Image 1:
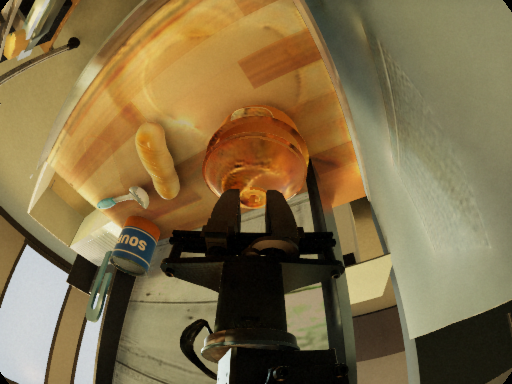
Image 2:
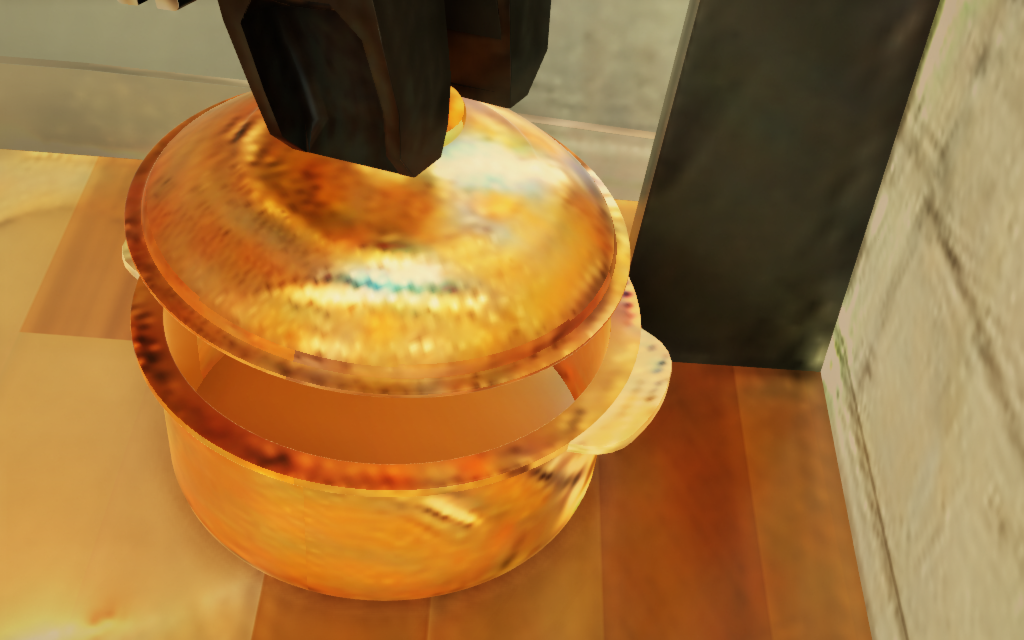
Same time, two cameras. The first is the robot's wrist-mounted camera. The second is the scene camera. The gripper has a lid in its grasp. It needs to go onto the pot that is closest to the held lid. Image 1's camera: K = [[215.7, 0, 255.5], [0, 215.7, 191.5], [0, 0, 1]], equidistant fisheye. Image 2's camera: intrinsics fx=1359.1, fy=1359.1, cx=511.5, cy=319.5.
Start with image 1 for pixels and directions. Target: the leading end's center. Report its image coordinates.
(254, 175)

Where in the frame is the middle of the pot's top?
(256, 162)

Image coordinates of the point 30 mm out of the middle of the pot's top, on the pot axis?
(255, 187)

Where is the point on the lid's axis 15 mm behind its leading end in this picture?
(254, 190)

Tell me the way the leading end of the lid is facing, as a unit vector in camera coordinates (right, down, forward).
[0.01, -0.75, 0.66]

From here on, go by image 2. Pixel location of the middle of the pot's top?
(389, 300)

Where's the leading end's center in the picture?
(384, 220)

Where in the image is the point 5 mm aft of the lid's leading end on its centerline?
(386, 196)

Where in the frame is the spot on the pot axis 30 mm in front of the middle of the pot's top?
(394, 159)

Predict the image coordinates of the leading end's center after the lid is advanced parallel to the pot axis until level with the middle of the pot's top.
(382, 302)

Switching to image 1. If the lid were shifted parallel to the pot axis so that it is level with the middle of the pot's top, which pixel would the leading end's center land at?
(255, 162)

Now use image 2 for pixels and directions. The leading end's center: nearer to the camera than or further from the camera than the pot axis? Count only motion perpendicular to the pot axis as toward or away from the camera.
Nearer

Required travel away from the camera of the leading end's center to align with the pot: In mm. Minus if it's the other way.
+0.7

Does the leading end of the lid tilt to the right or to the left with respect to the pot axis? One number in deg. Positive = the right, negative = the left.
-4

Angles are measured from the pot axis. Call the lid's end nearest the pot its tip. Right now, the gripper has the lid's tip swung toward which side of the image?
Left

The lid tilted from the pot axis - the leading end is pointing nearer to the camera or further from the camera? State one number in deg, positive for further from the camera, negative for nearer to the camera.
+1

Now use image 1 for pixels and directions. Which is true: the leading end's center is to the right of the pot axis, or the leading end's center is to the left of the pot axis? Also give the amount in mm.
1.3 mm left

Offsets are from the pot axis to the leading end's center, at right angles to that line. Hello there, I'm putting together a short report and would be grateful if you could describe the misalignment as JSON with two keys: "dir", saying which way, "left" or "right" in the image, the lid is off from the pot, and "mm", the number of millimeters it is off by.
{"dir": "left", "mm": 1.3}
